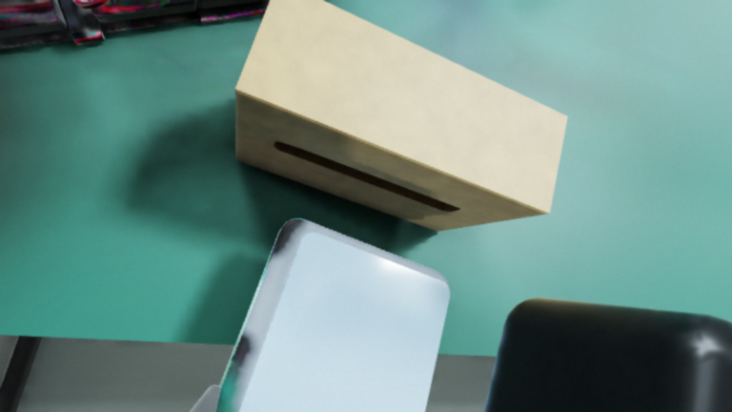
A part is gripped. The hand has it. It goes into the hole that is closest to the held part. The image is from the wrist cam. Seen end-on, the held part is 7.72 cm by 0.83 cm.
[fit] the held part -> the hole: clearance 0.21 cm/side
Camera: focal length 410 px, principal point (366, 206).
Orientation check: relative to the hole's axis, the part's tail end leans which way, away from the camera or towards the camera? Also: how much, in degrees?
8 degrees towards
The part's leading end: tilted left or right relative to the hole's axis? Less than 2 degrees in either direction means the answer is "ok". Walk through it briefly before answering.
Leading end at (372, 246)
50 mm back along its center line: (336, 368)
If it were straight, that would be at (338, 367)
The difference has a component of 2.1 px left
At about 2.57 px/mm, that's 2.1 / 2.57 = 0.8 mm
Its tail end leans asin(0.8 / 50) = 1° that way, so its leading end points right
Answer: ok
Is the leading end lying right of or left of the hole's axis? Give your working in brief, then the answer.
Leading end at (372, 246), hole at (369, 179)
Gap along the axis ≈ 25.3 mm
Pushed straight in, it lands at (387, 191)
Its miss has a component of 20.8 px right
Scale that way ≈ 2.35 px/mm
Offset = 20.8 / 2.35 = 8.9 mm
Answer: right
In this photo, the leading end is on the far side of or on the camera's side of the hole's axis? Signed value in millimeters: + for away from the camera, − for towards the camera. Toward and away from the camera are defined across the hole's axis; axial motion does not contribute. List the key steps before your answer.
Leading end at (372, 246), hole at (369, 179)
Gap along the axis ≈ 25.3 mm
Pushed straight in, it lands at (387, 191)
Its miss has a component of 6.7 px away from the camera
Scale that way ≈ 0.64 px/mm
Offset = 6.7 / 0.64 = 10.5 mm
Answer: 10.5
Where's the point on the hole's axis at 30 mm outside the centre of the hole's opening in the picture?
(349, 249)
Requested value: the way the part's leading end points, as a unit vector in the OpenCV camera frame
[0.28, -0.89, 0.35]
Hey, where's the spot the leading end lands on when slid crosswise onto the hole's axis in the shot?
(352, 237)
